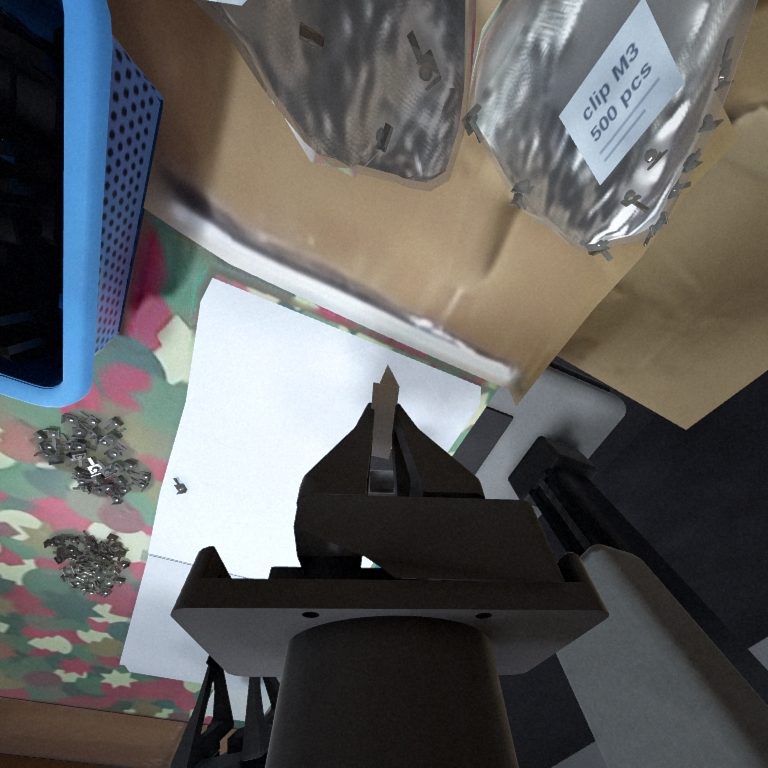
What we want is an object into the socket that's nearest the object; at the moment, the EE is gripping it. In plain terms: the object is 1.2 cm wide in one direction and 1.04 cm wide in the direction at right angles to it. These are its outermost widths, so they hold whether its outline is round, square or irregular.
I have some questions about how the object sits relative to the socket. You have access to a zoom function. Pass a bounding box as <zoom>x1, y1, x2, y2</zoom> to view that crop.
<zoom>280, 390, 430, 540</zoom>
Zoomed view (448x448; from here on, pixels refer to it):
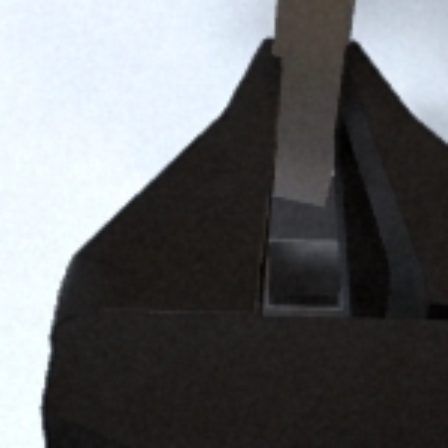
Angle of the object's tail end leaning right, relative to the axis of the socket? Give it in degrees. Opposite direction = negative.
0
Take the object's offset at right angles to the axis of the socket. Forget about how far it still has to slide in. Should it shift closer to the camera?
Yes
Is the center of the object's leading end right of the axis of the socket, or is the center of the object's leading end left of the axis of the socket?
Left
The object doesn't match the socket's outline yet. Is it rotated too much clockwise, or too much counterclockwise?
It's rotated too much clockwise.
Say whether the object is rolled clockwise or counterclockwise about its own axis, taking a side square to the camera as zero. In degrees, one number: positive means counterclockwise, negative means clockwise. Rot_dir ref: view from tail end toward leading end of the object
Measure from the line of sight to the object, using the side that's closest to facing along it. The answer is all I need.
-8
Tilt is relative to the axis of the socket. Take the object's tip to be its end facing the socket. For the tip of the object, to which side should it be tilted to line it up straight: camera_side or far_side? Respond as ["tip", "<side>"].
["tip", "far_side"]
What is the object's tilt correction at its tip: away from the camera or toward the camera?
The tip needs 2° away from the camera.
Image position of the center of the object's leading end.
(299, 180)
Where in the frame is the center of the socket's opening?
(309, 273)
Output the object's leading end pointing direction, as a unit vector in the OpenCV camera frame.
[-0.07, 0.79, 0.60]
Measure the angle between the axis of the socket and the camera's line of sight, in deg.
34
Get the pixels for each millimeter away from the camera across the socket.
4.1
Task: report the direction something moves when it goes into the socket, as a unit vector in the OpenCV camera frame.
[-0.07, 0.78, 0.62]
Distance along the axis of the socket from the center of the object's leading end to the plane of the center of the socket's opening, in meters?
0.0281 m
